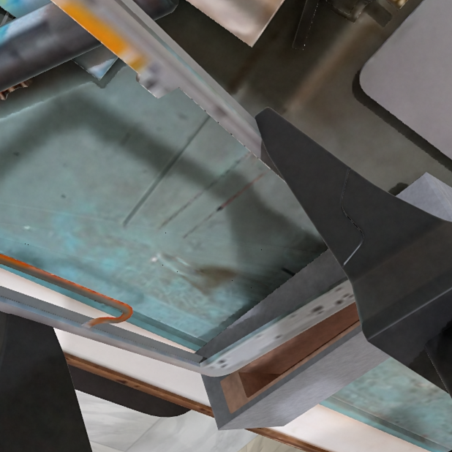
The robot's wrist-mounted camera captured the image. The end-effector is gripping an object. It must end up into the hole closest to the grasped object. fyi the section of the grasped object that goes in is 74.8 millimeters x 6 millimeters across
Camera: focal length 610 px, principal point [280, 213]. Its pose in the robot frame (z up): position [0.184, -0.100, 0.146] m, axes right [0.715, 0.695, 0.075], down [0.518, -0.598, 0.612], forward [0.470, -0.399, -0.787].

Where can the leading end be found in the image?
[305, 321]
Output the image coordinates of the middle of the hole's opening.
[319, 330]
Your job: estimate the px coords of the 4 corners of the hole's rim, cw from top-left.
[238, 372], [401, 253], [416, 280], [247, 398]
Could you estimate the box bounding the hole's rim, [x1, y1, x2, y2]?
[238, 253, 416, 398]
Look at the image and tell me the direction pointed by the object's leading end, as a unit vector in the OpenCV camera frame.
[0.50, 0.39, 0.78]
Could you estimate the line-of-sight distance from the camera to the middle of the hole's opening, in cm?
21.6 cm
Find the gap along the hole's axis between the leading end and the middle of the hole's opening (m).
0.0095 m
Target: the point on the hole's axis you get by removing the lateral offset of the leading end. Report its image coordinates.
[303, 328]
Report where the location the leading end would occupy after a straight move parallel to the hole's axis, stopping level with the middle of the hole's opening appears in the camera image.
[322, 323]
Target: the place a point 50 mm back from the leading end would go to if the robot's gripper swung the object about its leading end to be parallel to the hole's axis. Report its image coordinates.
[198, 305]
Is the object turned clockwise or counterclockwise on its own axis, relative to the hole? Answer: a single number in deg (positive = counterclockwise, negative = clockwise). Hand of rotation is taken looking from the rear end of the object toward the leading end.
0
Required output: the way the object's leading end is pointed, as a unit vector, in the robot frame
[0.92, -0.20, -0.34]
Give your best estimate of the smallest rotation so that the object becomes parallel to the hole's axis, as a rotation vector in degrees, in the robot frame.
[5, 4, 10]
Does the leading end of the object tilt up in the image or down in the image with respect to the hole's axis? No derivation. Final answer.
Down
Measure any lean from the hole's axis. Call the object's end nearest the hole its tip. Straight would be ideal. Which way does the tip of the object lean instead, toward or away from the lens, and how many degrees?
Away from the lens, 7°
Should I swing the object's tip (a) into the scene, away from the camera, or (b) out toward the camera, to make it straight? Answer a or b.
b
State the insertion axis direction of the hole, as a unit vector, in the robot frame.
[0.91, 0.00, -0.41]
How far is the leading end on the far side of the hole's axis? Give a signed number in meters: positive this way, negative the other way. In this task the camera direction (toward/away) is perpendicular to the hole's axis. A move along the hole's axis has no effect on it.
-0.0008
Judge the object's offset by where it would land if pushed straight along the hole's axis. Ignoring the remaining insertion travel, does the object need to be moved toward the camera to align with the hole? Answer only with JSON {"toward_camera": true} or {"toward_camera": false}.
{"toward_camera": false}
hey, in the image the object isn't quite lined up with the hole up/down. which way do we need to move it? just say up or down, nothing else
down
